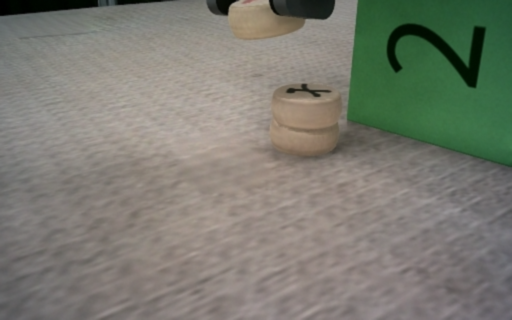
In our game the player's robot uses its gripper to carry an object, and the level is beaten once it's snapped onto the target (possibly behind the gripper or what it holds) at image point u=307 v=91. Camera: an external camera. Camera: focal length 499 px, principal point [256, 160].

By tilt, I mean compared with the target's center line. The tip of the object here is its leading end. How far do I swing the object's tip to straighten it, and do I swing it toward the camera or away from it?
2.5°, toward the camera

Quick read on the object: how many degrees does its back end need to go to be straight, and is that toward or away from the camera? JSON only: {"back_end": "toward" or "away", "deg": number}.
{"back_end": "away", "deg": 2.5}

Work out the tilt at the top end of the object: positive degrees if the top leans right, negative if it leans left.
-8.6°
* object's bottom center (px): [269, 31]
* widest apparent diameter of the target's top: 68 px
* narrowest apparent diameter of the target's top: 19 px
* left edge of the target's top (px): [272, 90]
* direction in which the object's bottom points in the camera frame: [0.16, 0.89, 0.43]
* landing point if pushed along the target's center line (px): [269, 93]
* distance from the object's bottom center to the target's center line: 13.0 mm
